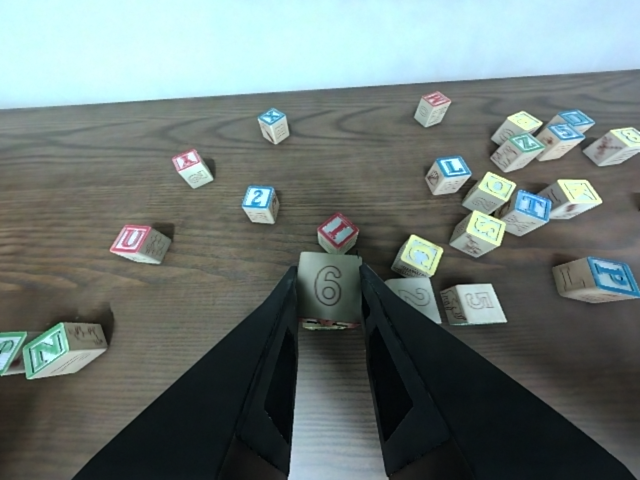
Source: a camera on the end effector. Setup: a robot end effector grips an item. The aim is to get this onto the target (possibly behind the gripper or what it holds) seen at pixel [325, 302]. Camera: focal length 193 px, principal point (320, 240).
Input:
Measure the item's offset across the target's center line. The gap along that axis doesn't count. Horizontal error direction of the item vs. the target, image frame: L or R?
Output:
R

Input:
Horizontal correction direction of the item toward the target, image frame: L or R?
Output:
L

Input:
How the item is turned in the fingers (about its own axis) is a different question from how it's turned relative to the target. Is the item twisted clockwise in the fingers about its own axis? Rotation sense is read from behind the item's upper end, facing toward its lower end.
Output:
yes

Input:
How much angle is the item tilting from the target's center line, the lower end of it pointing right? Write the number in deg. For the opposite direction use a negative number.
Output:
0

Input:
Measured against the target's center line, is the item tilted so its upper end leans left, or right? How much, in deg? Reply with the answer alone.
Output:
0°

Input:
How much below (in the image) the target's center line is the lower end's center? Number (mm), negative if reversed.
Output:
+0.3

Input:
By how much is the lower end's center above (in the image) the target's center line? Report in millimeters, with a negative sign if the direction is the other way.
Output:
-0.3

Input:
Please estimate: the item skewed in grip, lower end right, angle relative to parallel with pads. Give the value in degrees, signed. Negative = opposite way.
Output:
+1

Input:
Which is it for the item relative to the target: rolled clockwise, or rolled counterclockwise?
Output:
clockwise

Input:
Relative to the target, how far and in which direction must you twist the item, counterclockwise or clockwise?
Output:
Twist it 6° counterclockwise.

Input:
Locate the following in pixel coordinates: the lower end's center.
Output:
(328, 297)

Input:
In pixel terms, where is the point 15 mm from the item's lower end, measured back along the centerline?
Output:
(328, 291)

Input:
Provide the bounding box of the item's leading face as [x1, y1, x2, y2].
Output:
[299, 270, 354, 328]

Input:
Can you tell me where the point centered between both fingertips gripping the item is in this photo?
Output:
(327, 273)

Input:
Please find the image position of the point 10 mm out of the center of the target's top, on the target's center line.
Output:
(324, 299)

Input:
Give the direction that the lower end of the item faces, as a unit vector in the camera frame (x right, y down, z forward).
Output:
[0.04, 0.46, 0.89]

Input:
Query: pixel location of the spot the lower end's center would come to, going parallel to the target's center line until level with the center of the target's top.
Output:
(328, 302)

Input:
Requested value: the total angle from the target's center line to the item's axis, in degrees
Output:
1
